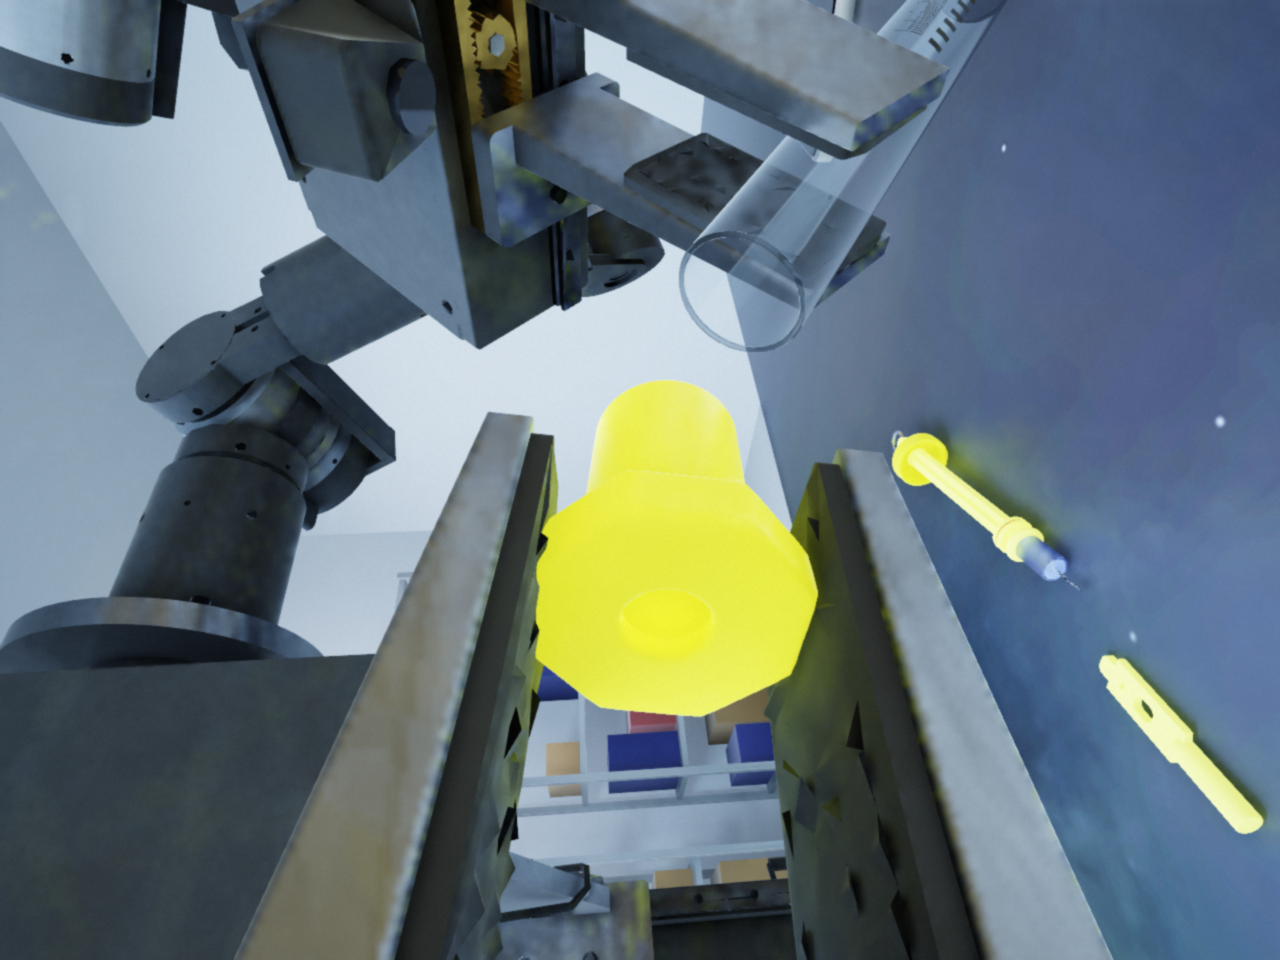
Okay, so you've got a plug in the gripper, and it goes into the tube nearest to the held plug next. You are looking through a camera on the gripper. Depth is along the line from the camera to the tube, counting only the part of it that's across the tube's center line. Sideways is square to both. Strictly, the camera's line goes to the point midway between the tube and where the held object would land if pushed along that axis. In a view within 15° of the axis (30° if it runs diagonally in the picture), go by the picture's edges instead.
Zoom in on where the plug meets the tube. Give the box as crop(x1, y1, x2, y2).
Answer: crop(420, 110, 950, 640)
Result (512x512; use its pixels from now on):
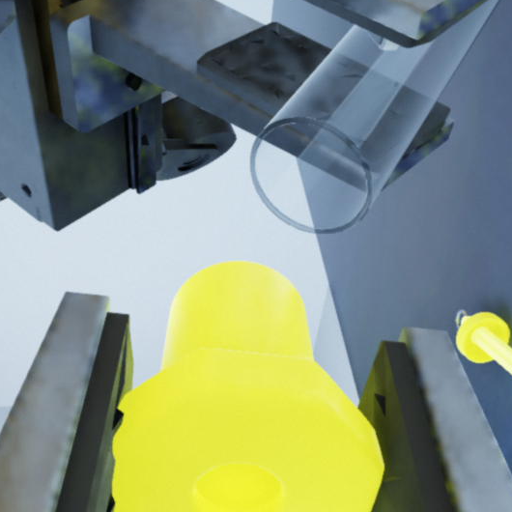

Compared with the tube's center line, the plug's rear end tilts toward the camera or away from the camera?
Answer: toward

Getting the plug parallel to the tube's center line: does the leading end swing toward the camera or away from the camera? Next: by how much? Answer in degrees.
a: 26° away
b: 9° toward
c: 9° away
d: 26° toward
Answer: d

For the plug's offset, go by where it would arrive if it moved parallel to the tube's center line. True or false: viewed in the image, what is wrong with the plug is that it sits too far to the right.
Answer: True

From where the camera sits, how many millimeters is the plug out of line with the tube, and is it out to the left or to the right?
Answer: 3.2 mm, to the right

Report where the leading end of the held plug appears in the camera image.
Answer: [237, 320]

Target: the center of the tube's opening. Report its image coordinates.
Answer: [308, 180]

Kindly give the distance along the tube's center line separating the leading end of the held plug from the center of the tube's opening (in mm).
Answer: 28.3 mm

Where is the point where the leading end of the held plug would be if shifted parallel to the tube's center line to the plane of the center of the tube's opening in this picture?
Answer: [330, 188]
